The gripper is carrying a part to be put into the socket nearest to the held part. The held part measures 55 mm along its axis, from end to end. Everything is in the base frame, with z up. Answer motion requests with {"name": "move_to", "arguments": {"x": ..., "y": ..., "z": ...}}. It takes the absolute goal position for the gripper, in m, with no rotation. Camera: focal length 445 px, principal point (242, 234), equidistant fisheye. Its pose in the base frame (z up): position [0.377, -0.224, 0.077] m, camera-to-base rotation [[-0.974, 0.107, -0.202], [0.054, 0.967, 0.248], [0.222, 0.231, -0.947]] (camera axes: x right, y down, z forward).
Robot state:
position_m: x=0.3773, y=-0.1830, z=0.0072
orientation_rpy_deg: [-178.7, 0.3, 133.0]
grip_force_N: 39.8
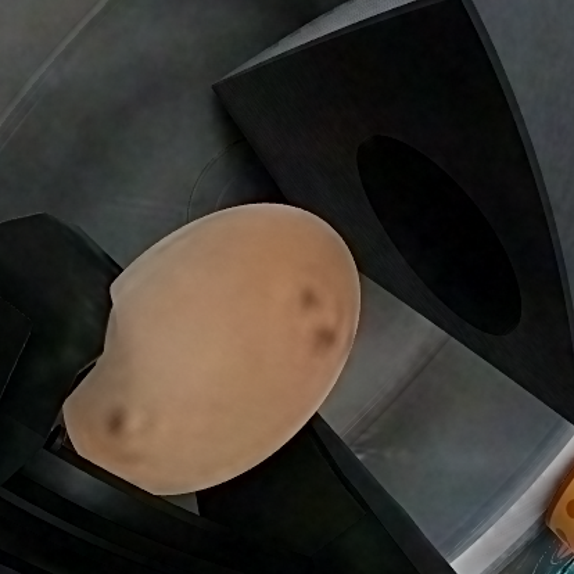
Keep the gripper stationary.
{"name": "move_to", "arguments": {"x": 0.3773, "y": -0.1830, "z": 0.0072}}
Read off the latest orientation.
[-178.7, 0.3, 133.0]
